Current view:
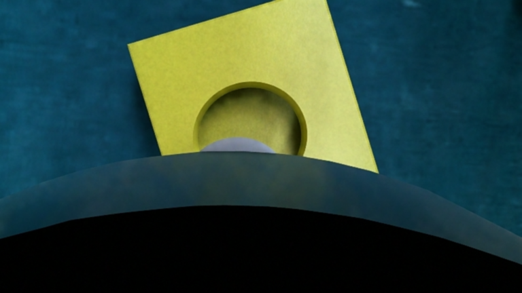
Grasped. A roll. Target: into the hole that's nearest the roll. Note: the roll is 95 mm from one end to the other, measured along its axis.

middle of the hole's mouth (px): (250, 136)
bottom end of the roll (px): (235, 187)
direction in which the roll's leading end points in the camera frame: [-0.05, -0.10, 0.99]
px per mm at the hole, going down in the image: 2.2
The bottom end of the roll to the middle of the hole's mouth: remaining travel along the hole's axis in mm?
Hard to tell when looking along the axis: probably 0 to 10 mm. A look from the side would settle it.
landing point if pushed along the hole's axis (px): (236, 186)
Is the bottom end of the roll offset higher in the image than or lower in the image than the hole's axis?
lower
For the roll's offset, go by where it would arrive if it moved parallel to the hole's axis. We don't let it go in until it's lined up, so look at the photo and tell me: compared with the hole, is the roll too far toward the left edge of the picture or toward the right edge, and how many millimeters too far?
Toward the left edge, 6.4 mm
